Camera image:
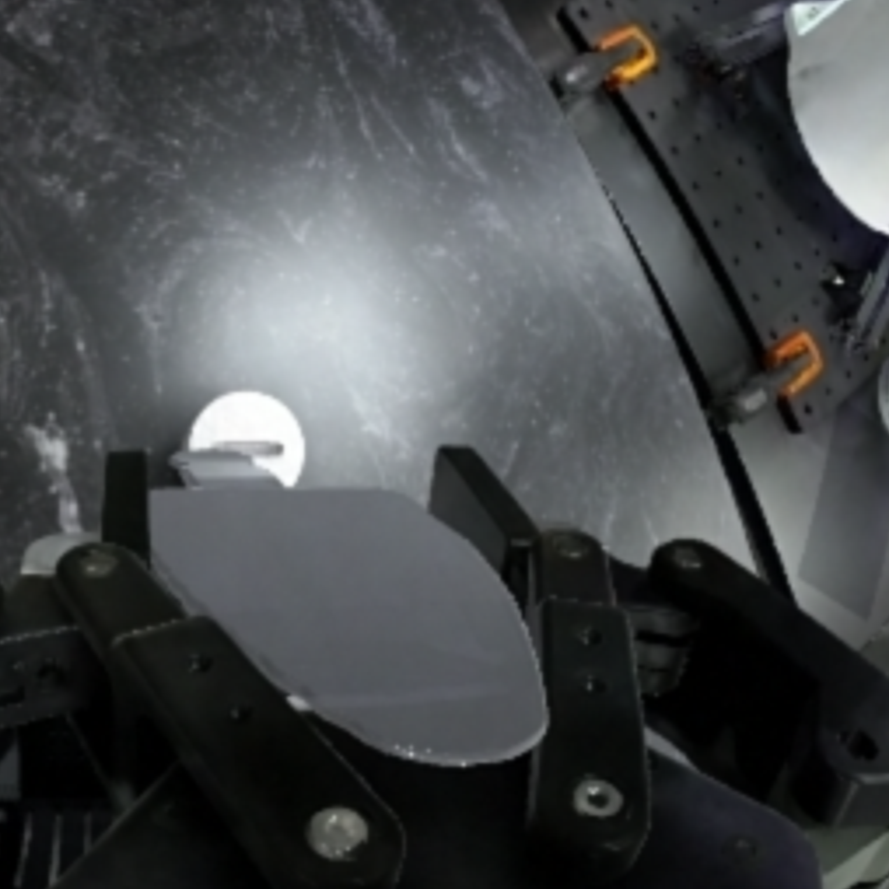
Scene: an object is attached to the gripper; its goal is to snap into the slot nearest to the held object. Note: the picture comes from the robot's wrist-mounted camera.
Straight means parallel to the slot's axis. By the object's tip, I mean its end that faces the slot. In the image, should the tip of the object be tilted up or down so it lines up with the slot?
down
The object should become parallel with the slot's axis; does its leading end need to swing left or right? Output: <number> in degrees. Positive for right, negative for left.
-1
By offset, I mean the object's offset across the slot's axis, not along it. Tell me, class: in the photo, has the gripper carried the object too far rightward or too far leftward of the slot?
It has carried it too far leftward.
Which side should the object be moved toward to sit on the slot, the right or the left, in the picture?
right
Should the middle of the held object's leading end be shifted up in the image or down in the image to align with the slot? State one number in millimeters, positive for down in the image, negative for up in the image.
-1.2
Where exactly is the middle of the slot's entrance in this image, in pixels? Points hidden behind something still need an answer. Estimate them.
(247, 449)
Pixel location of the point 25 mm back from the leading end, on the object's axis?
(214, 460)
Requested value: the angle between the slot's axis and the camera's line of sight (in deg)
12
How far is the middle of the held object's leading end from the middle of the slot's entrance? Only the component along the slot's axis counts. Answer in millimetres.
Can't tell exactly when looking along the axis: about 0 to 28 mm. A look from the side would settle it.
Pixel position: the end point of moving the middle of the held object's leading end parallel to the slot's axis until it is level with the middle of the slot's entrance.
(205, 453)
